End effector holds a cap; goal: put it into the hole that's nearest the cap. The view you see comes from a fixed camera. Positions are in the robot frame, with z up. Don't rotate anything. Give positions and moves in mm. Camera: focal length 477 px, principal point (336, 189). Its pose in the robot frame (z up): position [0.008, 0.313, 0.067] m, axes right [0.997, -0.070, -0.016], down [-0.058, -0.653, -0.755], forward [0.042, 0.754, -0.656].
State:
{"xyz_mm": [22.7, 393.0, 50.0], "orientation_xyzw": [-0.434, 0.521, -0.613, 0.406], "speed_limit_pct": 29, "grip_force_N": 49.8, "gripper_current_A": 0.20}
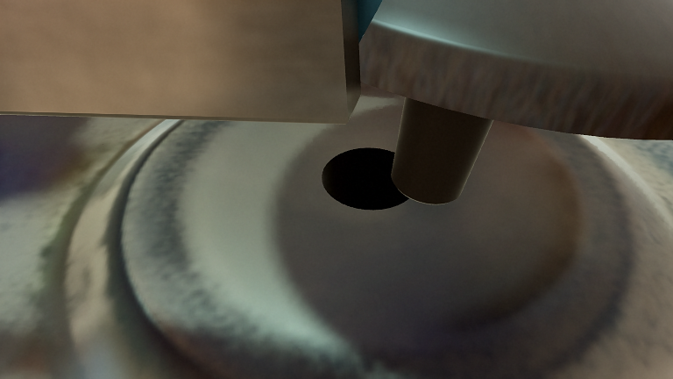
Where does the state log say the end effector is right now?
[22.7, 393.0, 50.0]
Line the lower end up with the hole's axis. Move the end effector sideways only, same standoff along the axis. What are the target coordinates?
[12.3, 400.3, 50.0]
